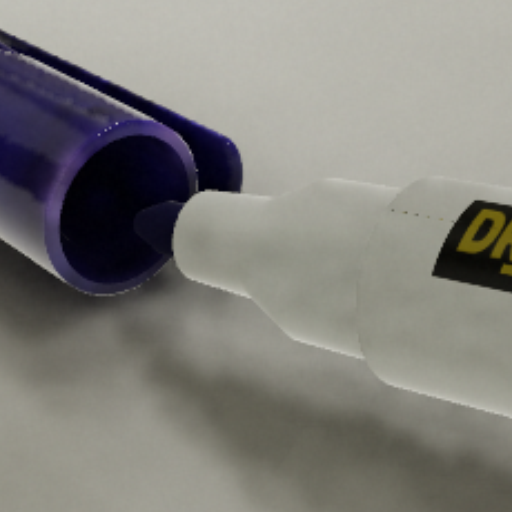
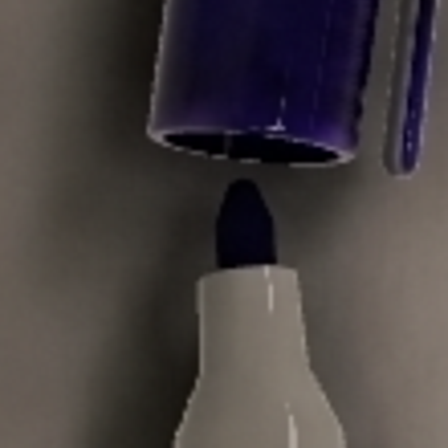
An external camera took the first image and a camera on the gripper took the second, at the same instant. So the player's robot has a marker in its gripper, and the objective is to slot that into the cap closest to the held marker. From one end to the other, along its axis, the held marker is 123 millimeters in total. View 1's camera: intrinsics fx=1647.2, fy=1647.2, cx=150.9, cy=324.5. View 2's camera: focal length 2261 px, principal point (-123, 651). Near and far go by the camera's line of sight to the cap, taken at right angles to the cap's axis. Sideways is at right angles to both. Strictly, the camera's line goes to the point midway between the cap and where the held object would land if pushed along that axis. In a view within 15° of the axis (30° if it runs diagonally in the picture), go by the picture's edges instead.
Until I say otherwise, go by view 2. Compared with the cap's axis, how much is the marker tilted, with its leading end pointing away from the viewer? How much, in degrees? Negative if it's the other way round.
6.5
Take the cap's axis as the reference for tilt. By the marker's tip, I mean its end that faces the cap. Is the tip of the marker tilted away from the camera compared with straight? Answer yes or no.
yes
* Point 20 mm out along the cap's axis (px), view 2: (212, 414)
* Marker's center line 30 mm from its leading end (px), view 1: (439, 286)
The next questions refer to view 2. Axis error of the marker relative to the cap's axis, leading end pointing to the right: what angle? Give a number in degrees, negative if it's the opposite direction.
-11.5
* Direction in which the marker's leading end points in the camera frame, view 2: [-0.05, -1.00, 0.05]
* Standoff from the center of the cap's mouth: 2.3 mm
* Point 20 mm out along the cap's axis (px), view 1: (278, 299)
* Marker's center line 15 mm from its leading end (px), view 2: (254, 376)
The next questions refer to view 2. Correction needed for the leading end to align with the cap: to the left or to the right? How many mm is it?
Right, 0.4 mm
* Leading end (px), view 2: (241, 177)
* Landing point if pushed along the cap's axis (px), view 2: (245, 146)
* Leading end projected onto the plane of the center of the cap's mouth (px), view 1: (121, 211)
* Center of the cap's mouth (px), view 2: (250, 146)
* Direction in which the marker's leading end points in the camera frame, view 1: [-0.71, -0.19, 0.68]
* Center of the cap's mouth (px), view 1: (125, 210)
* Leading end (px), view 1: (137, 221)
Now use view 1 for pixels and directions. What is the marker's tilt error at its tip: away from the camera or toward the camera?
The tip is off by 2.5° toward the camera.
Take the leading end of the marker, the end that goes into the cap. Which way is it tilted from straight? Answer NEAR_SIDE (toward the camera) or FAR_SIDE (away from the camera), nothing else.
NEAR_SIDE
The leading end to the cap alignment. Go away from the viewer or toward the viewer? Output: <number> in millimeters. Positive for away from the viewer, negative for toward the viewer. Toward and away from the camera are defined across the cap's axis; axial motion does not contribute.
0.3
